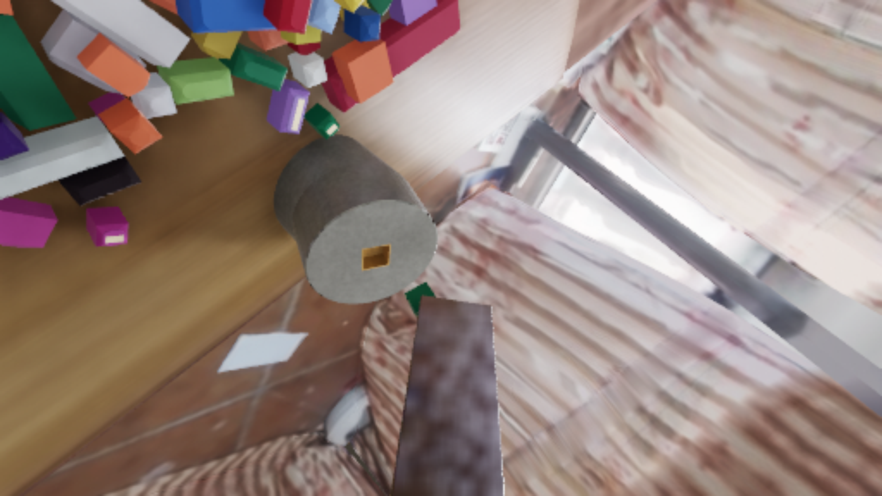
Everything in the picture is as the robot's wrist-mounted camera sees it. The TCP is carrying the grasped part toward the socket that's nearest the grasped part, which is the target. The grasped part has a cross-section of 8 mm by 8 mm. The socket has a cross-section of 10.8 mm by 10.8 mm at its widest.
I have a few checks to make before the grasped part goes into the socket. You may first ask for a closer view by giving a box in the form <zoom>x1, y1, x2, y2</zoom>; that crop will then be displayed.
<zoom>290, 150, 480, 340</zoom>
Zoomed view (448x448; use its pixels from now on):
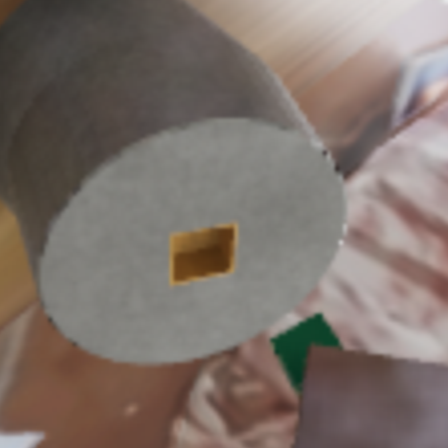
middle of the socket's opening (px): (202, 254)
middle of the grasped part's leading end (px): (301, 341)
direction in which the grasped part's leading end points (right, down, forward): [-0.47, -0.61, 0.64]
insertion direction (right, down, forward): [-0.42, -0.64, 0.64]
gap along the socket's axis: 33.4 mm
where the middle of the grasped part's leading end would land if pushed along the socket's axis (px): (224, 193)
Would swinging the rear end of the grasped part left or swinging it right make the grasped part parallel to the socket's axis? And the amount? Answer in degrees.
Hard to tell from this view: probably between 19.0° left and 9.0° right. A closer look or another angle would help.
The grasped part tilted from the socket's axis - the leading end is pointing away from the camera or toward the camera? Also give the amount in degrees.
Unclear from this view: somewhere between 6.0° toward and 22.0° away. I'd look again from closer, or from another side.
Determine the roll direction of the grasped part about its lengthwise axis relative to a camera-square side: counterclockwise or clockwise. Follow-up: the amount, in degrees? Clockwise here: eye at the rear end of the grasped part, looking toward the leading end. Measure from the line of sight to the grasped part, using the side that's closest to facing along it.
Can't tell exactly from this view: probably between 27.0° clockwise and 3.0° counterclockwise. A closer look or another angle would help.
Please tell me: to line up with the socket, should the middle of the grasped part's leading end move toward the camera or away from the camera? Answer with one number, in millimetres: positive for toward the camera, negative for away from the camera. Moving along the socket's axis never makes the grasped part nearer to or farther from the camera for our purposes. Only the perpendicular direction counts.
-10.8
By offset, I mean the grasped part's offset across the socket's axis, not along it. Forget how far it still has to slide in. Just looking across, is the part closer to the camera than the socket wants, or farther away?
closer
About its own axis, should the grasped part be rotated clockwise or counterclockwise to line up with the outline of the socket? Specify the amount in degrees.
Can't tell exactly from this view: somewhere between 30.0° clockwise and 1.0° clockwise. A closer look or another angle would help.
